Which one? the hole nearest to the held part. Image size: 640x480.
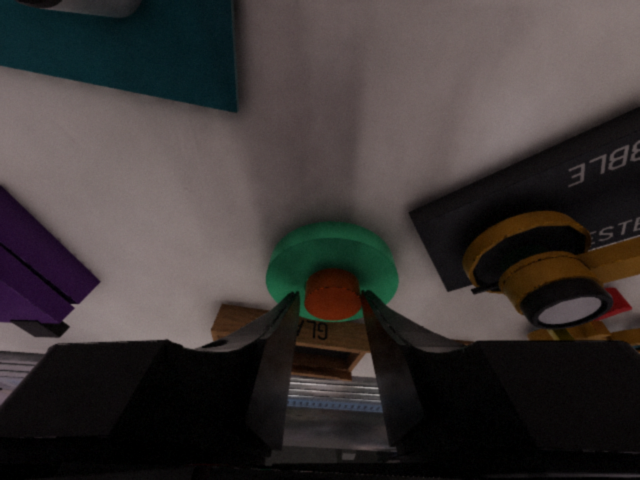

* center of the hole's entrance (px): (331, 288)
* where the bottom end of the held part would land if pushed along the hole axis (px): (332, 285)

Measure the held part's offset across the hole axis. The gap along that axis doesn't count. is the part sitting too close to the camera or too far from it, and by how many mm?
too close to the camera, 3.2 mm

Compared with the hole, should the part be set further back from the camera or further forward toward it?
Further back

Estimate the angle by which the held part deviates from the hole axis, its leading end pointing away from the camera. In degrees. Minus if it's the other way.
1
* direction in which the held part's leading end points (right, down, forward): [0.02, -0.64, 0.77]
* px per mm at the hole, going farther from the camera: 0.9
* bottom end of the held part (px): (332, 286)
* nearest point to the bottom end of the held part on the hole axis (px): (331, 289)
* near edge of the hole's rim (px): (331, 270)
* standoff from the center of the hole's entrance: 0.7 mm
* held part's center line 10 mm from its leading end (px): (332, 298)
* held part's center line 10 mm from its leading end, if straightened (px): (332, 298)
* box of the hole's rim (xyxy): [304, 270, 358, 303]
